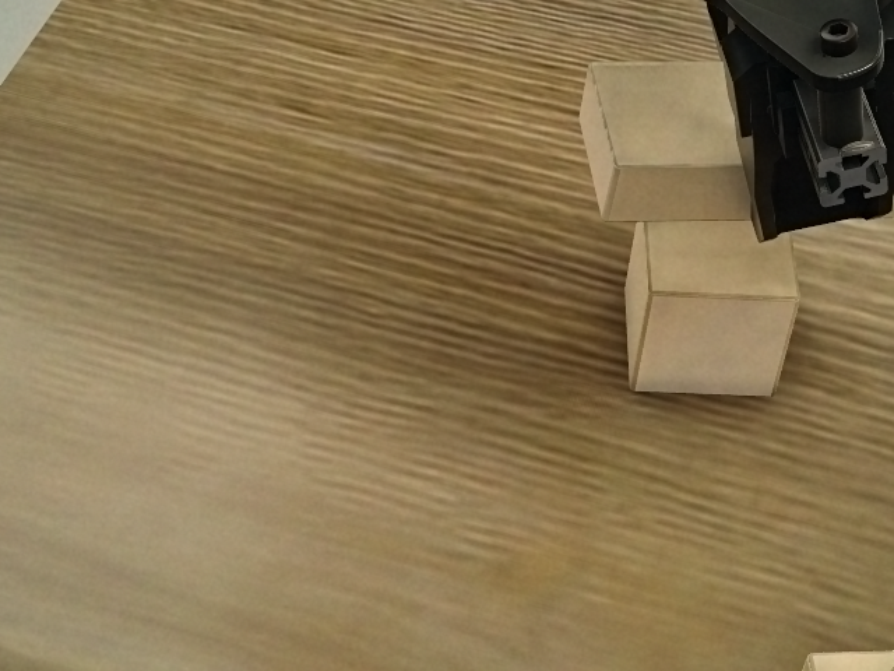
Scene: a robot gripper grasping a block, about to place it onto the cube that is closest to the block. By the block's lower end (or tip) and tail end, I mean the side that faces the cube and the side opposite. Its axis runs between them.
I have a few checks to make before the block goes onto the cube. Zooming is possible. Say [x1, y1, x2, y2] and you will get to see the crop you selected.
[434, 0, 894, 460]
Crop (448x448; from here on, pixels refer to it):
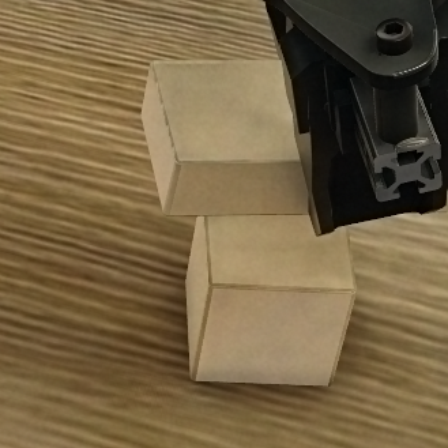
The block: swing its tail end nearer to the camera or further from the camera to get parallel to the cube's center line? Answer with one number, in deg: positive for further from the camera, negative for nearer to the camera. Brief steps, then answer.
If it were straight, the block would be seen about 48° from end-on
It's seen about 49° from end-on
Its tail end leans 49 - 48 = 1° further from the camera, so its lower end points nearer to the camera
Answer: -1
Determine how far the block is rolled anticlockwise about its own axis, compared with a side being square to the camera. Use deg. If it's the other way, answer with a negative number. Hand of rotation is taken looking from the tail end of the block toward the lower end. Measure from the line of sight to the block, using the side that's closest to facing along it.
23
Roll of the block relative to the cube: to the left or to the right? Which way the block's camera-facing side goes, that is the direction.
Right
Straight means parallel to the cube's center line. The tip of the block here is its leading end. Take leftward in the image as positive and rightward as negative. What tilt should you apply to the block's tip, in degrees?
-3°
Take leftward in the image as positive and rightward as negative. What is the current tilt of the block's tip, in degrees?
3°
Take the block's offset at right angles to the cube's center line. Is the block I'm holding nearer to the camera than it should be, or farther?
It's nearer than it should be.
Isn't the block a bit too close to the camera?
Yes
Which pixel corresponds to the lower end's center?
(305, 162)
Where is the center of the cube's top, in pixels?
(277, 236)
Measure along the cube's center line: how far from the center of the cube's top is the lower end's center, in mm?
26.5 mm
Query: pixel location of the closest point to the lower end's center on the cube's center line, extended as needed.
(298, 142)
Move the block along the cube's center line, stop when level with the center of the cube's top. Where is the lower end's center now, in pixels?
(283, 257)
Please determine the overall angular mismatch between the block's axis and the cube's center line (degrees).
3
